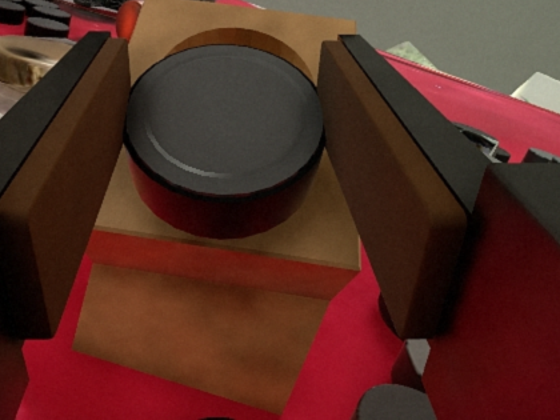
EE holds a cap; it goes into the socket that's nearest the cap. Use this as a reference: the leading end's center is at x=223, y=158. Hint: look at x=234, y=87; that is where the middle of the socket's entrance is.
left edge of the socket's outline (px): x=152, y=81
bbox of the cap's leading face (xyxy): [132, 92, 314, 242]
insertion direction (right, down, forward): [-0.04, 0.56, 0.82]
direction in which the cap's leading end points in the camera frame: [-0.02, 0.68, 0.74]
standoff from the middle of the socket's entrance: 10 mm
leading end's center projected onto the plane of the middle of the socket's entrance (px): x=222, y=180

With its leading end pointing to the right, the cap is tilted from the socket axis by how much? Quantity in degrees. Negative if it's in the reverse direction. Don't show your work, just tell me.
1

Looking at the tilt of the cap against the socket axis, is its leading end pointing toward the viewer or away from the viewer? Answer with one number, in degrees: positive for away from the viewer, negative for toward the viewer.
-8

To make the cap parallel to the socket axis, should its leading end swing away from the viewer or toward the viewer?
away

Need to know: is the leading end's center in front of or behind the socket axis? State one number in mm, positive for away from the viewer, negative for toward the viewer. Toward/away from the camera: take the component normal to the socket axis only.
-24

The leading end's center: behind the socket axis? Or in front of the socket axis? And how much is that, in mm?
in front, 24 mm
